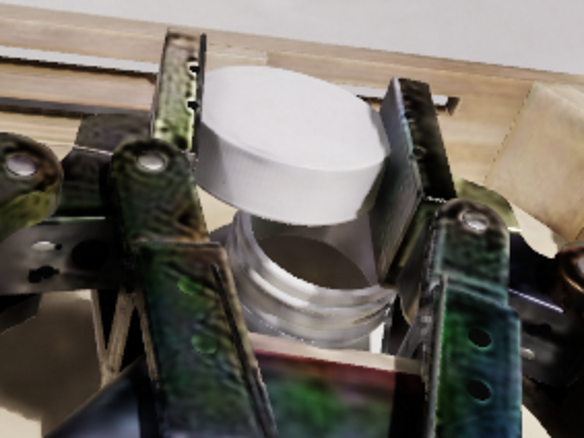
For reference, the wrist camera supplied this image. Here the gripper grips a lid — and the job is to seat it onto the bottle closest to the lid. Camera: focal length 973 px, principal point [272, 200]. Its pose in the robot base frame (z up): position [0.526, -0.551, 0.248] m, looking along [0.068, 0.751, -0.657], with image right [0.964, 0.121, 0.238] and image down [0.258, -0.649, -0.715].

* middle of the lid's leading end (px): [277, 166]
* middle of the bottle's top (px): [326, 229]
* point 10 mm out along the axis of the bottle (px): [340, 192]
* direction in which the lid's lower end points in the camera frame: [-0.24, 0.83, 0.50]
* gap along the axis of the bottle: 11.5 mm
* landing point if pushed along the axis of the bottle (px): [263, 209]
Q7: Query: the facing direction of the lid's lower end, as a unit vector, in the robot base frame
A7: [0.02, -0.20, -0.98]
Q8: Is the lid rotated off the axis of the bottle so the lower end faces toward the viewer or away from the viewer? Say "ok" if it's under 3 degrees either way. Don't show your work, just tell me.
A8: toward
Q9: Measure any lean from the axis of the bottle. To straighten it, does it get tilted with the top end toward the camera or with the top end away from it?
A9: Top toward
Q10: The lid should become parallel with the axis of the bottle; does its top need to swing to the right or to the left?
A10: right
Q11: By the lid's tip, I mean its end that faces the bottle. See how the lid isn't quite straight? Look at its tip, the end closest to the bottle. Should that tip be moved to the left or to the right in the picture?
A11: Left
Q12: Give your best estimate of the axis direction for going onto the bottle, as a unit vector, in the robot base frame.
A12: [0.00, 0.00, -1.00]
